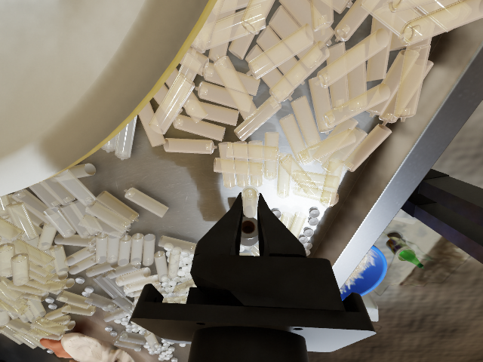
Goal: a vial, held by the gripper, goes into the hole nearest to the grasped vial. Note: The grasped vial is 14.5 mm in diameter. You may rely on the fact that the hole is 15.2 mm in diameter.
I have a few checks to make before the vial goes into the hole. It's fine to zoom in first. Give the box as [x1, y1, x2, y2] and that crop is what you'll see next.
[190, 150, 290, 250]
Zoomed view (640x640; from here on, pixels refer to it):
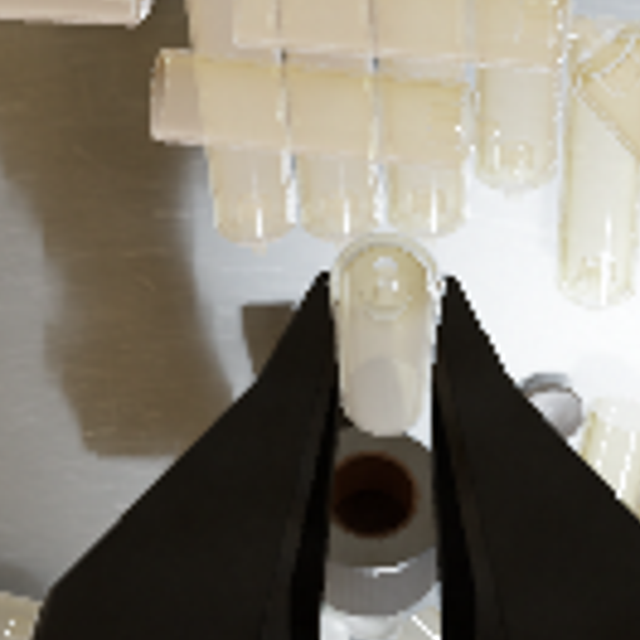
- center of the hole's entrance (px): (371, 494)
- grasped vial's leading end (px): (384, 393)
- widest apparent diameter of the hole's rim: 87 px
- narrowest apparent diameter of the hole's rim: 78 px
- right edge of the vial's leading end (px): (428, 394)
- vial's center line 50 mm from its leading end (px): (386, 277)
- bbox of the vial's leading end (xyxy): [340, 351, 428, 435]
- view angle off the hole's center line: 27 deg
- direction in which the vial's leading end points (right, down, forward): [0.04, 0.44, 0.90]
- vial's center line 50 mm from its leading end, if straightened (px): (392, 188)
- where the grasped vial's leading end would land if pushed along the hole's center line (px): (382, 459)
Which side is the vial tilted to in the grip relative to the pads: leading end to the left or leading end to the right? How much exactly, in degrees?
0 deg
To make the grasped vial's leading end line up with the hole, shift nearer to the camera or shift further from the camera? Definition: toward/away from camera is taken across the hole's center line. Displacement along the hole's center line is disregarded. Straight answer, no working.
nearer
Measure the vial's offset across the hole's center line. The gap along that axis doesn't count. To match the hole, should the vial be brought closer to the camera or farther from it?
Closer
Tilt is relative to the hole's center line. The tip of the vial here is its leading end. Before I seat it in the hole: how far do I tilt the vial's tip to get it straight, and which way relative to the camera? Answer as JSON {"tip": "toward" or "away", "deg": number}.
{"tip": "toward", "deg": 16}
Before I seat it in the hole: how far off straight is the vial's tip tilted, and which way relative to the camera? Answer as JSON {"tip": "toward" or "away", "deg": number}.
{"tip": "away", "deg": 16}
